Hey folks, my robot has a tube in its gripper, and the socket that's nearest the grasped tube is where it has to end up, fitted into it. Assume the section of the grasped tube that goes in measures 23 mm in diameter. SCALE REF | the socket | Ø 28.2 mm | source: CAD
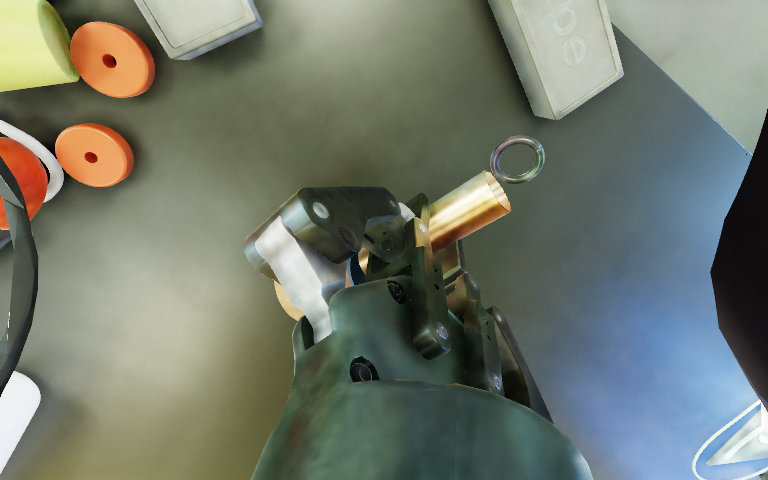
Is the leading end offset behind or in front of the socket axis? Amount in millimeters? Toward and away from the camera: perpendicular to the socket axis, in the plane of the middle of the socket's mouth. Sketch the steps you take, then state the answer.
Leading end at (372, 264), socket at (364, 270)
Gap along the axis ≈ 4.1 mm
Pushed straight in, it lands at (366, 265)
Its miss has a component of 3.0 px away from the viewer
Scale that way ≈ 0.91 px/mm
Offset = 3.0 / 0.91 = 3.3 mm
=> 3.3 mm behind
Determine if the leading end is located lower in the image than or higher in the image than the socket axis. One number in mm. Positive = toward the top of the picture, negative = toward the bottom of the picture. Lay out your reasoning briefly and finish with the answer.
Leading end at (372, 264), socket at (364, 270)
Gap along the axis ≈ 4.1 mm
Pushed straight in, it lands at (366, 265)
Its miss has a component of 4.6 px toward the top of the picture
Scale that way ≈ 1.69 px/mm
Offset = 4.6 / 1.69 = 2.7 mm
=> 2.7
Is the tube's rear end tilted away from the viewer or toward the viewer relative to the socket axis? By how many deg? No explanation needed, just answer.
5° toward
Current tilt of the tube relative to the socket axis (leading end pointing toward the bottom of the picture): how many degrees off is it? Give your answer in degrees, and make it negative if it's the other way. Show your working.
Leading end at (372, 264)
50 mm back along its center line: (440, 224)
If it were straight, that would be at (453, 252)
The difference has a component of 29.3 px toward the top of the picture
At about 1.92 px/mm, that's 29.3 / 1.92 = 15.3 mm
Its rear end leans asin(15.3 / 50) = 18° that way, so its leading end points toward the bottom of the picture
=> 18
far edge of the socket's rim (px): (376, 268)
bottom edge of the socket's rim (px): (367, 294)
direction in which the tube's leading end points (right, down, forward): [-0.73, 0.45, 0.52]
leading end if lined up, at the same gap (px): (370, 269)
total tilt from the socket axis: 19°
